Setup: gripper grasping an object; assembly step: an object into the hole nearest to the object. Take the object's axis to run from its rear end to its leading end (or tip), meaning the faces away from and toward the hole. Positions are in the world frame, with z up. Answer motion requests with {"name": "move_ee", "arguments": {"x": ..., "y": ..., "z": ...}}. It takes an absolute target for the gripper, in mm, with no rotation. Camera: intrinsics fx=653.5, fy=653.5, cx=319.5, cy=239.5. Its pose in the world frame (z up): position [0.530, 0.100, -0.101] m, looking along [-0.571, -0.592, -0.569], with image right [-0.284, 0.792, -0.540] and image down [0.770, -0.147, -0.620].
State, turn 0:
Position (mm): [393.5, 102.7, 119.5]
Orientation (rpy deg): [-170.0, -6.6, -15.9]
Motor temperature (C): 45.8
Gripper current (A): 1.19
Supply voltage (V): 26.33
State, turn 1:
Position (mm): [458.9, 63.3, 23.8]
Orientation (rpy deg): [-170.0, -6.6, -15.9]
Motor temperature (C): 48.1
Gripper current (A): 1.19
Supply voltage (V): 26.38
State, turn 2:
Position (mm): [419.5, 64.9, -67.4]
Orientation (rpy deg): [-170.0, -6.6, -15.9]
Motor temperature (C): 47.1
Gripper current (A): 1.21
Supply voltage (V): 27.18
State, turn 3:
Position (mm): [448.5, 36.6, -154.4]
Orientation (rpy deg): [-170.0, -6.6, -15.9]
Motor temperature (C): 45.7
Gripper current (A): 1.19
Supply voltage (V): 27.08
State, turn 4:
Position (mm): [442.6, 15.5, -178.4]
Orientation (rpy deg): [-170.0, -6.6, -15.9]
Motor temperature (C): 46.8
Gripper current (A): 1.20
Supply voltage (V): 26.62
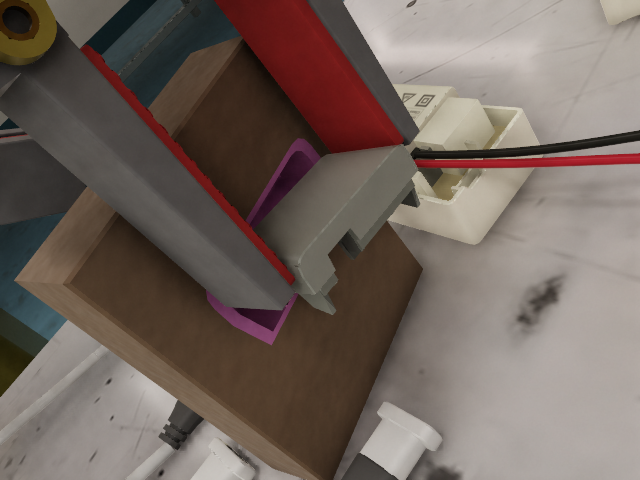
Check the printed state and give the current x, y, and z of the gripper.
[442.6, 15.5, -178.4]

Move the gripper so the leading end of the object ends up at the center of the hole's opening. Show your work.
Now at [442.6, 15.5, -178.4]
Move by [-0.1, -6.8, -2.7]
x: 442.6 - 0.1 = 442.5
y: 15.5 - 6.8 = 8.7
z: -178.4 - 2.7 = -181.1
Final answer: {"name": "move_ee", "arguments": {"x": 442.5, "y": 8.7, "z": -181.1}}

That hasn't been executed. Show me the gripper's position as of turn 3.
[448.5, 36.6, -154.4]
